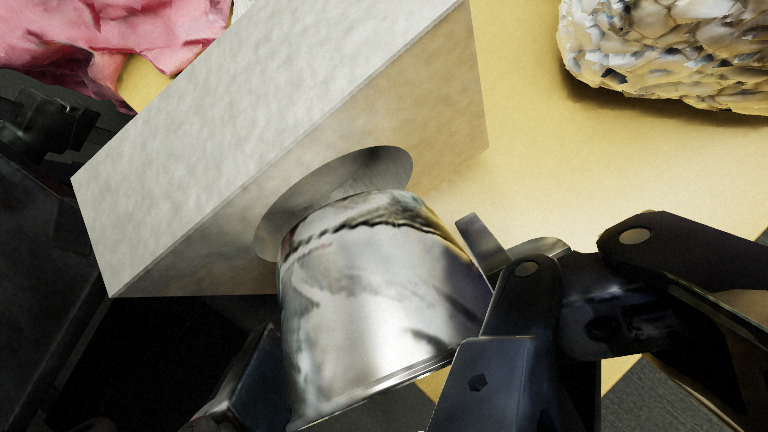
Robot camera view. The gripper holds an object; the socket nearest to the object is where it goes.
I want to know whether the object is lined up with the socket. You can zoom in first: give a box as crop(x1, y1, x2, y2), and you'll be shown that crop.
crop(150, 92, 490, 432)
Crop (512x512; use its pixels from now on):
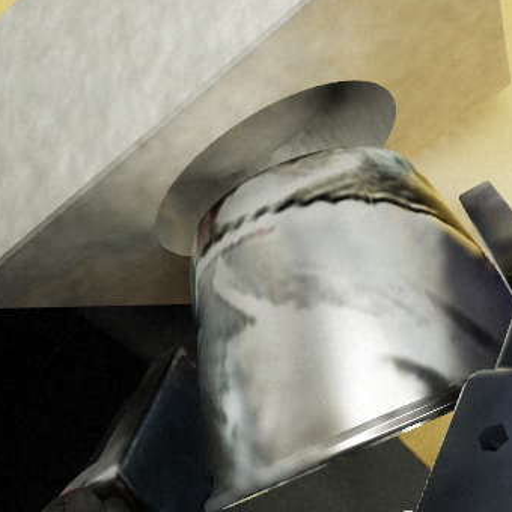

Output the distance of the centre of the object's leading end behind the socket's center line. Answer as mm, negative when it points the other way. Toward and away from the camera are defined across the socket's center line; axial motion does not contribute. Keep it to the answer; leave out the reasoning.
0

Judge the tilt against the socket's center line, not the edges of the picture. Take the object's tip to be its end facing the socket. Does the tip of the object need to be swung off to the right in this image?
No.
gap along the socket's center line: 10 mm
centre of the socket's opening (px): (285,177)
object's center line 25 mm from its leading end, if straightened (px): (359,292)
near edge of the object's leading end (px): (276,160)

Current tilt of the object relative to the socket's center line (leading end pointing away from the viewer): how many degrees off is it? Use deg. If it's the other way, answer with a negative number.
4.1

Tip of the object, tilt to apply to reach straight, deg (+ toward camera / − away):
4.1°
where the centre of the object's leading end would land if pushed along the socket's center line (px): (285,177)
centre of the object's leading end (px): (305,209)
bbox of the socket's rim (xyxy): [155, 80, 395, 256]
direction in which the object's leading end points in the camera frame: [-0.36, -0.83, 0.42]
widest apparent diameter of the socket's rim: 274 px
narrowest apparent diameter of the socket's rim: 116 px
